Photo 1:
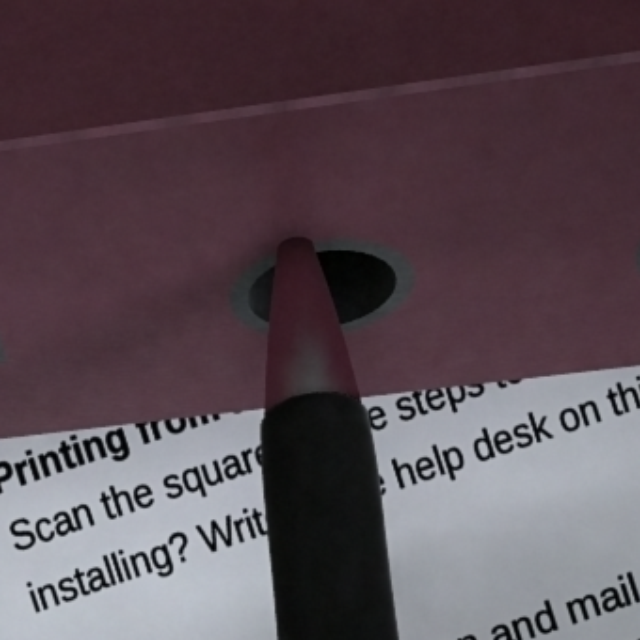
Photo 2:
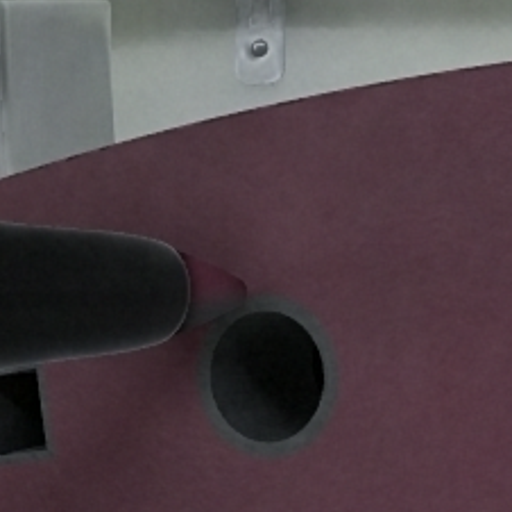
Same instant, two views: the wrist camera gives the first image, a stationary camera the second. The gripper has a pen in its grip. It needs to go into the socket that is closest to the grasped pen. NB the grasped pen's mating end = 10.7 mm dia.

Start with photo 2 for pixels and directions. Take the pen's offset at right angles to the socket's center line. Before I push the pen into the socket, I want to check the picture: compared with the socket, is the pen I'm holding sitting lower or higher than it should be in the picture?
higher
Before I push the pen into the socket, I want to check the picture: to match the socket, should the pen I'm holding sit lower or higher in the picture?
lower
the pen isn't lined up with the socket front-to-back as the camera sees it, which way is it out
back, away from the camera
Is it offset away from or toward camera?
Away
